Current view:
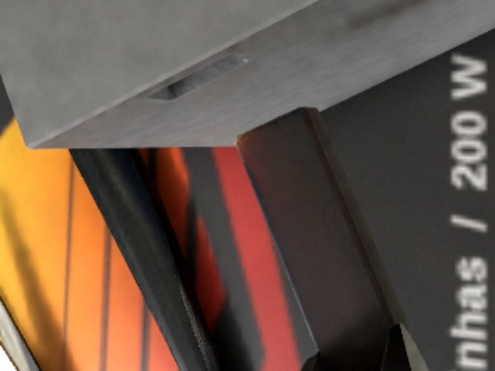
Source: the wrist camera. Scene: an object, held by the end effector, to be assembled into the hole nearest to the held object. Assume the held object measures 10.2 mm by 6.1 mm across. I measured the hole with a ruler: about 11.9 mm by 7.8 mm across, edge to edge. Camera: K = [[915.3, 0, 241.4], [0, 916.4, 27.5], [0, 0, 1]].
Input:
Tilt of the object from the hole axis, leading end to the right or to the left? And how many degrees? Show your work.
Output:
Leading end at (275, 121)
20 mm back along its center line: (338, 277)
If it were straight, that would be at (341, 276)
The difference has a component of 2.8 px to the left
At about 8.48 px/mm, that's 2.8 / 8.48 = 0.3 mm
Its rear end leans asin(0.3 / 20) = 1° that way, so its leading end points to the right
Answer: 1° right
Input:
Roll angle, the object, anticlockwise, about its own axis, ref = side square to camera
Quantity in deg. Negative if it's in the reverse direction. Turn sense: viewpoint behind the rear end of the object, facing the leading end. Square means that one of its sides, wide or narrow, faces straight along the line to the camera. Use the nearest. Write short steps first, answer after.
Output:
Across its leading end, its midline runs from (240, 137) to (310, 104)
Square to the camera, that would run from (236, 136) to (313, 105)
So it's rolled about 18° anticlockwise
Answer: +18
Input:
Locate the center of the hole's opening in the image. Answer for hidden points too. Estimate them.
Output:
(198, 78)
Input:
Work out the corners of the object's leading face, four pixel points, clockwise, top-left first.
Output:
(230, 137), (303, 103), (318, 105), (249, 137)
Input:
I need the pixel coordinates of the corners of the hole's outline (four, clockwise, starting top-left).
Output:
(144, 97), (228, 54), (251, 60), (171, 100)
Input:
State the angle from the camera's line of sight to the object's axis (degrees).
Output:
82
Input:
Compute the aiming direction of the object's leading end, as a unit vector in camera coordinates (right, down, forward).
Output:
[-0.37, -0.90, 0.25]
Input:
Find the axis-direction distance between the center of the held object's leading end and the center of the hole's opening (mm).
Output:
8.1
